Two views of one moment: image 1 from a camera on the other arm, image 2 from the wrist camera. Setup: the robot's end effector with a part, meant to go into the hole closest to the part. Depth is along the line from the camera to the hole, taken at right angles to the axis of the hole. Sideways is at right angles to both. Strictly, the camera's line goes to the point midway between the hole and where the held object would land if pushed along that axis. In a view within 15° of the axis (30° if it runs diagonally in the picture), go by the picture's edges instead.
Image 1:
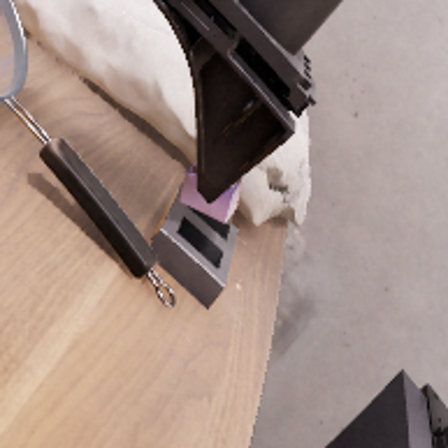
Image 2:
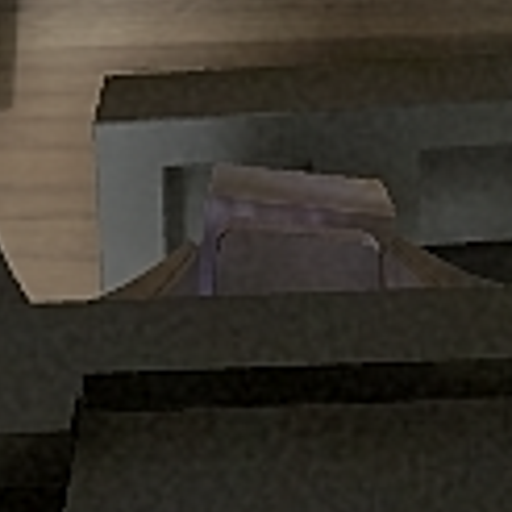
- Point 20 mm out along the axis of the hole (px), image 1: (218, 217)
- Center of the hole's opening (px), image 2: (244, 235)
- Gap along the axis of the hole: 20 mm
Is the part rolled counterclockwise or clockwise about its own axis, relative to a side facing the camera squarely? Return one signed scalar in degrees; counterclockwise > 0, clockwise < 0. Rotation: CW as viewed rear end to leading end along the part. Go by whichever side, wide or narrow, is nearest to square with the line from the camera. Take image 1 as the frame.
-9
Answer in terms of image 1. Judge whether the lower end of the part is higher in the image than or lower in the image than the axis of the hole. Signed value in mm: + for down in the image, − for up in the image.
-9
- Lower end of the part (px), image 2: (290, 264)
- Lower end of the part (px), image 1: (208, 204)
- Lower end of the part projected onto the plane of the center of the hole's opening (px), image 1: (191, 228)
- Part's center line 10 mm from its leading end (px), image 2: (292, 288)
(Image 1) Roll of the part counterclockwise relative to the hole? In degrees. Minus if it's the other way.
-7
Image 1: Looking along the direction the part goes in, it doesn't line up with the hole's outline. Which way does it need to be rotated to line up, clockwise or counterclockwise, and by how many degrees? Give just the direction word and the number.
counterclockwise 7
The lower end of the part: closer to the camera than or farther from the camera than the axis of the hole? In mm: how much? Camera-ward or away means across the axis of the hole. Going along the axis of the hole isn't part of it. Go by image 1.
Farther, 7 mm
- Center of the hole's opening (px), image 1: (200, 242)
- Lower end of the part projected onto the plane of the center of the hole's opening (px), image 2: (281, 194)
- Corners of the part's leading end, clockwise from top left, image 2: (214, 162), (382, 180), (371, 373), (195, 352)
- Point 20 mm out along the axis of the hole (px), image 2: (249, 312)
